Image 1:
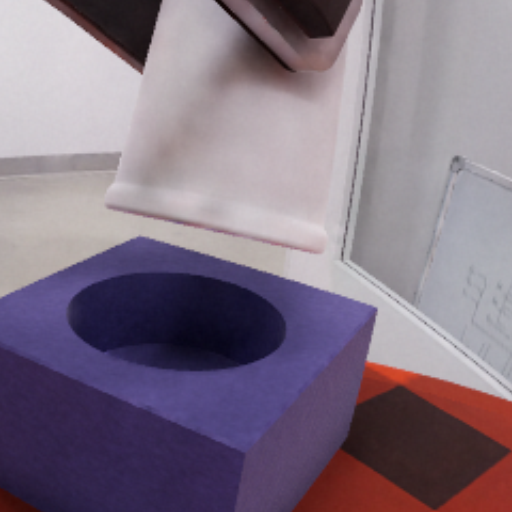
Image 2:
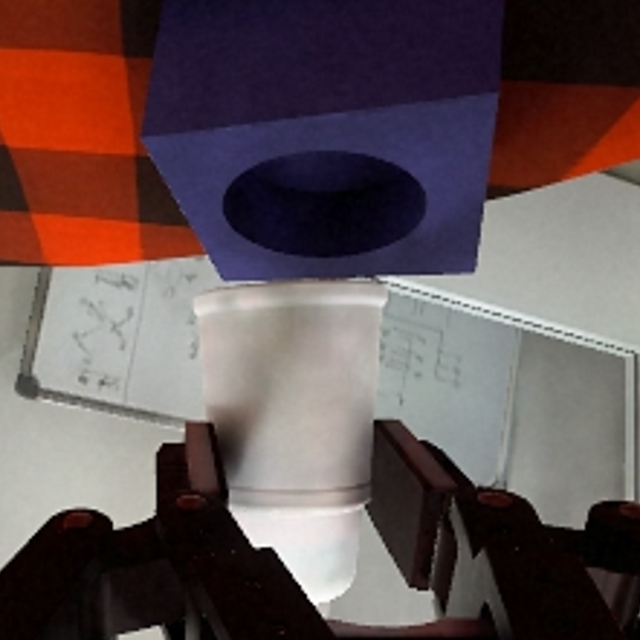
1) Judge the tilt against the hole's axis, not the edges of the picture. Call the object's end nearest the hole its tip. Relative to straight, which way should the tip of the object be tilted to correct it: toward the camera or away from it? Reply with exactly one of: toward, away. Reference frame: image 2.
away

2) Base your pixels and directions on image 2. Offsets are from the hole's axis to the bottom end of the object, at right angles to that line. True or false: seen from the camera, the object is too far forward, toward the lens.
False

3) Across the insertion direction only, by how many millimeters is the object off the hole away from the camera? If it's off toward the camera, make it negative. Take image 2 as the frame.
+2.5 mm

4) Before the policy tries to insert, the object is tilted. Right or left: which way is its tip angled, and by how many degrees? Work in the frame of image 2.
Left, 6.7 degrees

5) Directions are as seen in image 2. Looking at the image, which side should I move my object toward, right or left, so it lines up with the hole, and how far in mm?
Right, 5.5 mm
